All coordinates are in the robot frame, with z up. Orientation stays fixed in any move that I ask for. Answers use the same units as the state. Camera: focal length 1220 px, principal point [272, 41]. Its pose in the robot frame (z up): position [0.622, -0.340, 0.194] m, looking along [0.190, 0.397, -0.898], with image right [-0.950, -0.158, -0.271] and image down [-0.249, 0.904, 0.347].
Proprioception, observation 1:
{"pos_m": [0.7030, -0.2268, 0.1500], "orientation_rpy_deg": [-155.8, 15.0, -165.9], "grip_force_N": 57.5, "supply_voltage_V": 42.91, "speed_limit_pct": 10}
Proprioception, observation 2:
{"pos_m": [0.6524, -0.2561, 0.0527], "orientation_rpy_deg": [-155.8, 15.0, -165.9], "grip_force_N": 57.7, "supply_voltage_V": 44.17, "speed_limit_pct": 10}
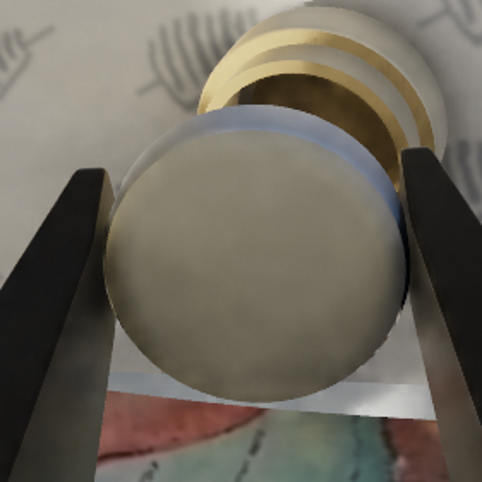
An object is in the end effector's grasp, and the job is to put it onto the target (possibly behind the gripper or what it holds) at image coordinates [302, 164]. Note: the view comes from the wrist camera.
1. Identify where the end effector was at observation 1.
[0.7030, -0.2268, 0.1500]
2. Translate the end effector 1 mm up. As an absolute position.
[0.6524, -0.2561, 0.0537]
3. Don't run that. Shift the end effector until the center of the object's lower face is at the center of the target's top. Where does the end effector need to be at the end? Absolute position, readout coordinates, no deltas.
[0.6526, -0.2556, 0.0282]
